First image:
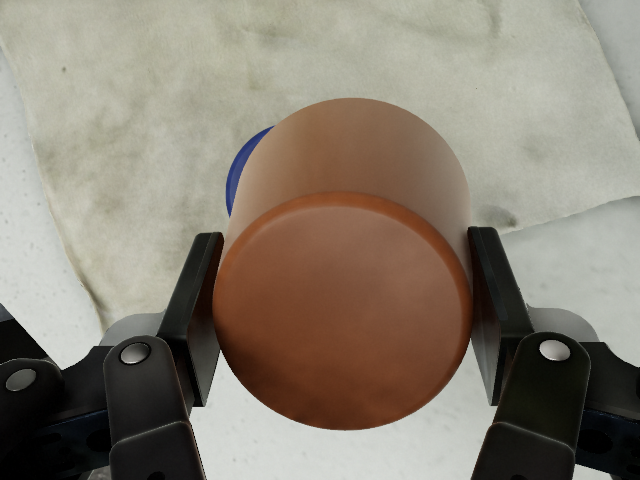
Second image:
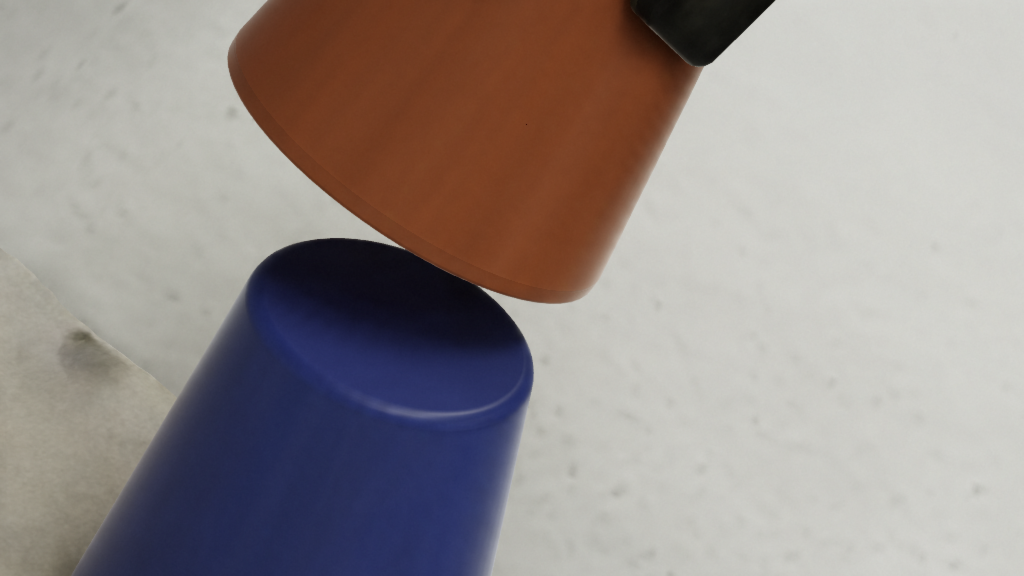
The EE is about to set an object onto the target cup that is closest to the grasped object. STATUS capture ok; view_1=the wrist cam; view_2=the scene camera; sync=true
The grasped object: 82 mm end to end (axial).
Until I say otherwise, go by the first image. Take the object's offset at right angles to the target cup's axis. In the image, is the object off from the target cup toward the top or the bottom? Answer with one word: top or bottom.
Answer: bottom

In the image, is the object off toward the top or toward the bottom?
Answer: Bottom

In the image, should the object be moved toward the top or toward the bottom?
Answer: Top

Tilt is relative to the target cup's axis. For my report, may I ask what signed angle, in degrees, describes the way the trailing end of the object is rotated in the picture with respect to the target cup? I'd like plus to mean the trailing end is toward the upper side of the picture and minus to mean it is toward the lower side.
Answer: -17°

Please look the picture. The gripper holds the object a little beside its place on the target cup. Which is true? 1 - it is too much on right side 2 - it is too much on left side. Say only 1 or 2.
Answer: 1

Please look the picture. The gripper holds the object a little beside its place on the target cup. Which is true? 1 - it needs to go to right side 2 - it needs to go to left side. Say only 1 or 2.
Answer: 2

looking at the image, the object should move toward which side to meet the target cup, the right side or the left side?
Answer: the left side
